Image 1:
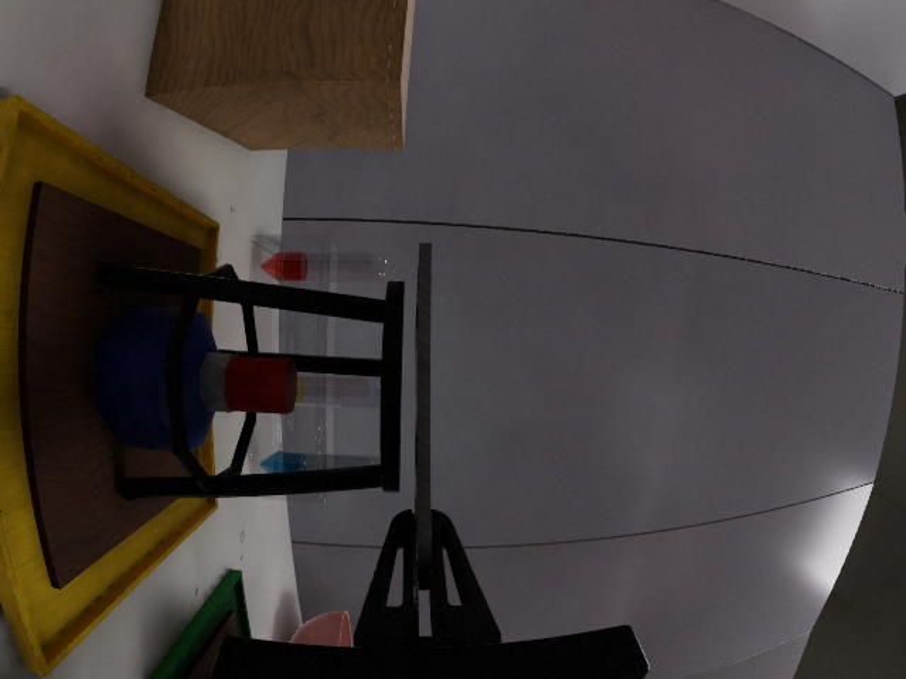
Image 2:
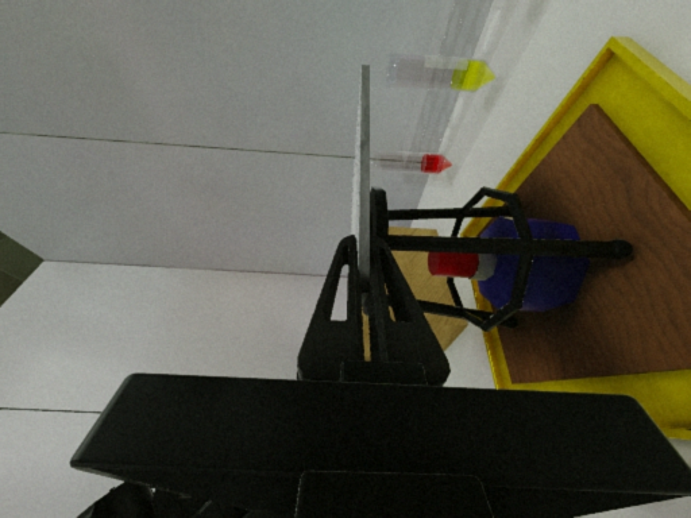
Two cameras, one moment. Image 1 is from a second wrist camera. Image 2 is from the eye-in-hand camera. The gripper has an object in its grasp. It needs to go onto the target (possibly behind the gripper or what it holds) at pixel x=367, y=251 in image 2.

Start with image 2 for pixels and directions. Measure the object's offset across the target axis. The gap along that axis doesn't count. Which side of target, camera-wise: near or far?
Near.
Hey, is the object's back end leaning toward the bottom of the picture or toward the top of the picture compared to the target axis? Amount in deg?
Down, 1 deg
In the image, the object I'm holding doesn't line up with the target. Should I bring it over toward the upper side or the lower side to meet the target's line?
lower
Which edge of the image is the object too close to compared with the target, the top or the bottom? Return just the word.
top
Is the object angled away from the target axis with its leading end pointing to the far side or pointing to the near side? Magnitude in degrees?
0 deg
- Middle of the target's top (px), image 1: (401, 386)
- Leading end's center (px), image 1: (415, 419)
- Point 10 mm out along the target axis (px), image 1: (423, 386)
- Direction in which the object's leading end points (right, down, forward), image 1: [-1.00, -0.01, -0.09]
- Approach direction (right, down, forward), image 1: [-0.99, -0.03, -0.11]
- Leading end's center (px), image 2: (360, 220)
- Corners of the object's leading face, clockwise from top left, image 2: (369, 64), (369, 292), (354, 316), (356, 192)
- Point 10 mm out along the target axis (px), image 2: (353, 251)
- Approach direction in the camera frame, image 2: [1.00, 0.06, 0.01]
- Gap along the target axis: 7 mm
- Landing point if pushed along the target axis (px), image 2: (369, 220)
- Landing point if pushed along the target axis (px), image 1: (400, 419)
